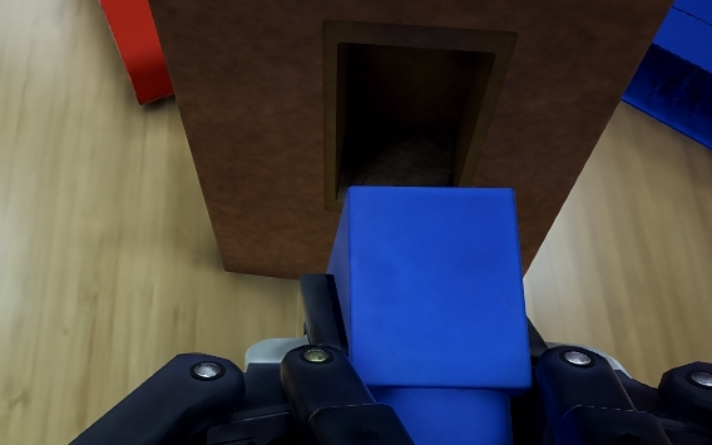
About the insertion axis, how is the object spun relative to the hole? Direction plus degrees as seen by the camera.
CW 5°
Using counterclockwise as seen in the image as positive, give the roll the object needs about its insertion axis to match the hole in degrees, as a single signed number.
5
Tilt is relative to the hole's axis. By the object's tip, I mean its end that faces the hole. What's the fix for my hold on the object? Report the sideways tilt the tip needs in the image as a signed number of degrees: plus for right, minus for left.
8°
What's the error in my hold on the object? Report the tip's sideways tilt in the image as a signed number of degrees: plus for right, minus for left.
-8°
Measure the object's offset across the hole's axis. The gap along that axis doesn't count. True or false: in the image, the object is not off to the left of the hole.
True
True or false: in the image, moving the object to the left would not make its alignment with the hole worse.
True
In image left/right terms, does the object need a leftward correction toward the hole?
Yes
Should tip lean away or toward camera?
away
